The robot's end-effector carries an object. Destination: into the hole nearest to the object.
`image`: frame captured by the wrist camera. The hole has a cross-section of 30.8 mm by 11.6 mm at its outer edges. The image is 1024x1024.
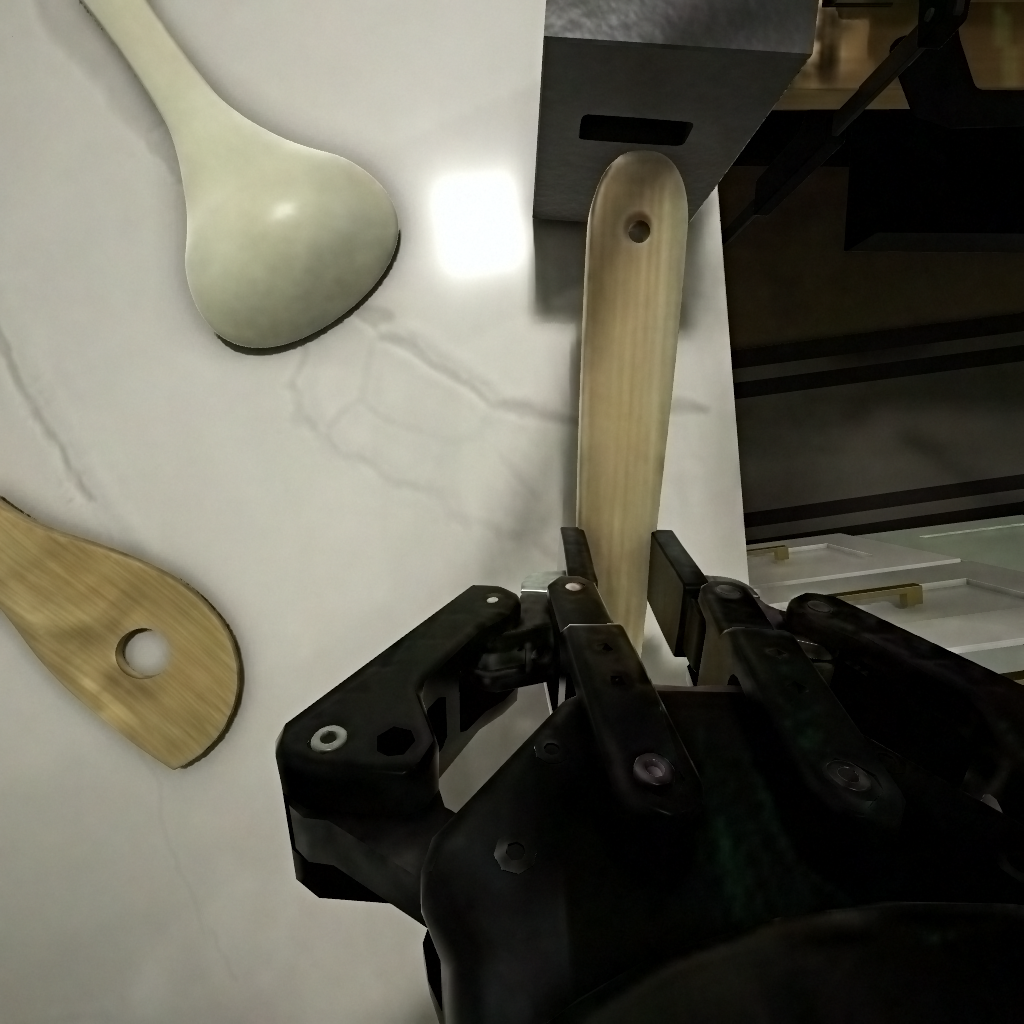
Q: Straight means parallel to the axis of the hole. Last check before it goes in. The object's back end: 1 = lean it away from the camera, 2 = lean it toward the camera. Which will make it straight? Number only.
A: 2
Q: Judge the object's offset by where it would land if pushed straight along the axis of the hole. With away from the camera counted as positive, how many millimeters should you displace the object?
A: 2.1 mm
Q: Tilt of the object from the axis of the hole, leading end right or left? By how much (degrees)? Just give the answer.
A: 0°
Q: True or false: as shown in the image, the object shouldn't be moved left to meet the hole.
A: False
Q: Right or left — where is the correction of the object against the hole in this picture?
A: Left
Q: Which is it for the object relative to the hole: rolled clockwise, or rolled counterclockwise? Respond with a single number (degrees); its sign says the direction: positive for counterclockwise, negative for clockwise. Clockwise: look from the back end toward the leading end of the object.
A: -1
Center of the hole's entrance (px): (634, 130)
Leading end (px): (642, 155)
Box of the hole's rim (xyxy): [577, 113, 695, 146]
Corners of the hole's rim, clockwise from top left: (582, 113), (695, 121), (682, 146), (577, 139)
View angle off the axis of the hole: 60°
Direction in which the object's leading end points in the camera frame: [0.05, -0.98, -0.17]
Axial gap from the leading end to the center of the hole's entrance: 7.7 mm
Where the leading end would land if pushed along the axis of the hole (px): (645, 125)
